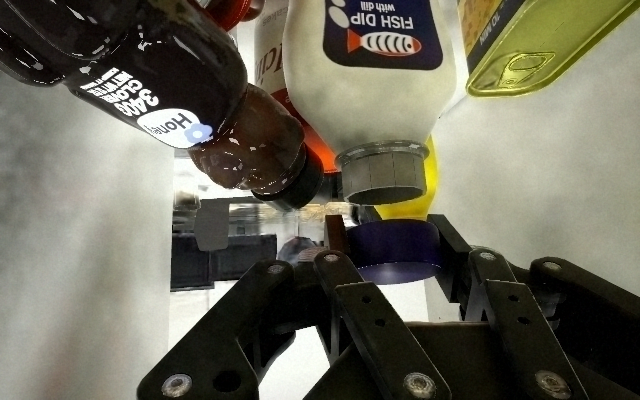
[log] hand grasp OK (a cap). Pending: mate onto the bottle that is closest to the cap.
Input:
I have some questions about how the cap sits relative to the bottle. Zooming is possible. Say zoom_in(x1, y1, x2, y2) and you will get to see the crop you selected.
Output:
zoom_in(320, 180, 470, 330)
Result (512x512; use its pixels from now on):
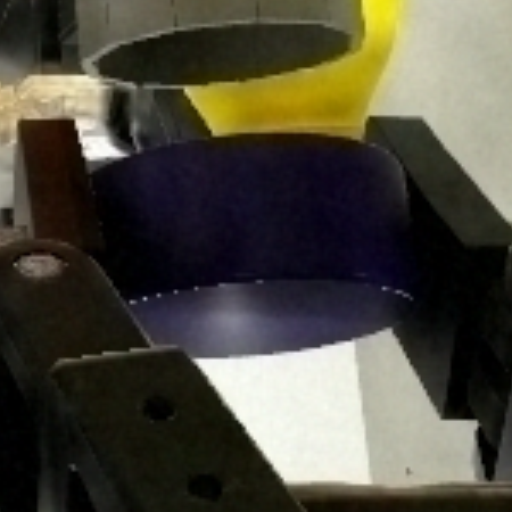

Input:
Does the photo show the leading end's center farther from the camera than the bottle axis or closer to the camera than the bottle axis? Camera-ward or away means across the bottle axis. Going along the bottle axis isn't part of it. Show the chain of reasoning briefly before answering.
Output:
Leading end at [232, 188], bottle at [221, 57]
Gap along the axis ≈ 16.1 mm
Pushed straight on, it lands at [219, 62]
Its miss has a component of 5.1 px farther from the camera
Scale that way ≈ 1.72 px/mm
Offset = 5.1 / 1.72 = 3.0 mm
Answer: Farther

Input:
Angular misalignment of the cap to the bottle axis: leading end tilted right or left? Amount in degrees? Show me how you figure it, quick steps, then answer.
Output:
Leading end at [232, 188]
10 mm back along its center line: [239, 267]
If it were straight, that would be at [240, 270]
The difference has a component of 0.0 px left
At about 8.36 px/mm, that's 0.0 / 8.36 = 0.0 mm
Its rear end leans asin(0.0 / 10) = 0° that way
Answer: 0 deg

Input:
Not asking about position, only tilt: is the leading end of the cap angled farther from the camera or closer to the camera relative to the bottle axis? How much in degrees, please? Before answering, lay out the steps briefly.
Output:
If it were straight, the cap would be seen about 83° from end-on
It's seen about 71° from end-on
Its rear end leans 83 - 71 = 12° closer to the camera, so its leading end points farther from the camera
Answer: Farther, 12 deg
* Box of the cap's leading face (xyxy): [69, 126, 402, 238]
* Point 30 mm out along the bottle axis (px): [245, 302]
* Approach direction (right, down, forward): [-0.06, -0.97, 0.22]
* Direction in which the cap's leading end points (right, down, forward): [-0.02, -0.91, 0.42]
